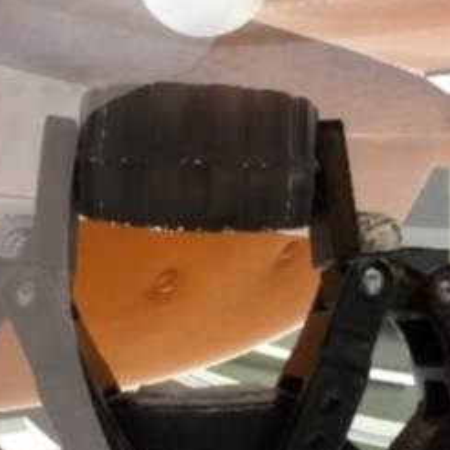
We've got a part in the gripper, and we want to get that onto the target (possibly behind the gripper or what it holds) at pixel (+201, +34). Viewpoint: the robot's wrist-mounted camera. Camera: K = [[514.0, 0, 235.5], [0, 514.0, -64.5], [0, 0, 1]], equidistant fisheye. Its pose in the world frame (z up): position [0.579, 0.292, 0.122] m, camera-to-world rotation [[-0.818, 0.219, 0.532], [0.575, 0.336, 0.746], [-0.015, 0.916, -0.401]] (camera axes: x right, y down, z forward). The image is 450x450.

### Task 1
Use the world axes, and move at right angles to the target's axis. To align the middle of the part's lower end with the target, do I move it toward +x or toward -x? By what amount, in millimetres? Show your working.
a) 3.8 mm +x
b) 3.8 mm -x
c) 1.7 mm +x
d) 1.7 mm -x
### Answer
Move to the right ≈ 0.0 mm, along [-0.77, 0.63, 0.00]
Move away from the viewer ≈ -6.1 mm, along [0.63, 0.77, 0.00]
x: 0.0 × -0.77 + -6.1 × 0.63 = -3.8 mm
=> b
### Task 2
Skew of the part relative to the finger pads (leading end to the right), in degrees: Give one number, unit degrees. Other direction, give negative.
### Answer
+2
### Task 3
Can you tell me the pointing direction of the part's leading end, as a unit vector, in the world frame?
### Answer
[0.05, 0.08, -1.00]
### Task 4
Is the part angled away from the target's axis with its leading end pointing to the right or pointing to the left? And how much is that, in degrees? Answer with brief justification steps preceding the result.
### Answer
Leading end at (199, 105)
30 mm back along its center line: (195, 219)
If it were straight, that would be at (196, 218)
The difference has a component of 1.4 px to the left
At about 3.98 px/mm, that's 1.4 / 3.98 = 0.4 mm
Its back end leans asin(0.4 / 30) = 1° that way, so its leading end points to the right
=> right, 1°
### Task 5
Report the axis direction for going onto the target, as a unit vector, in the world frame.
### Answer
[0.00, 0.00, -1.00]
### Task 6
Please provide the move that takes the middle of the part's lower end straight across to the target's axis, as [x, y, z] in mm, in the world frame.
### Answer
[-3.9, -4.8, 0.0]
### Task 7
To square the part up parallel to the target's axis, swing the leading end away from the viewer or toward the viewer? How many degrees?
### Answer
toward, 5°
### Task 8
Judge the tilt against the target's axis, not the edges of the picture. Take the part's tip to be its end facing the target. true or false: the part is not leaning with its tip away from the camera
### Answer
false
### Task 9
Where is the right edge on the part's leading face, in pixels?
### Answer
(315, 108)
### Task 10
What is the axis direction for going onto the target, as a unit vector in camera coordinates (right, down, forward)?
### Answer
[0.01, -0.92, 0.40]
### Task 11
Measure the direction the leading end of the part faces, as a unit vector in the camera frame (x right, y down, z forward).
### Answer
[0.02, -0.87, 0.49]
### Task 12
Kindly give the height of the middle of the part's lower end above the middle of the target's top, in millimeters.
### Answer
18.1 mm
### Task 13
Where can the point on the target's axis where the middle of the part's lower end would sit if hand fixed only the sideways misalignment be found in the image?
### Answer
(199, 104)
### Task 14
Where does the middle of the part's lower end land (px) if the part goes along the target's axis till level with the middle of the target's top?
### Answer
(201, 39)
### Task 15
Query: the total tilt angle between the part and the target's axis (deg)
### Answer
5°
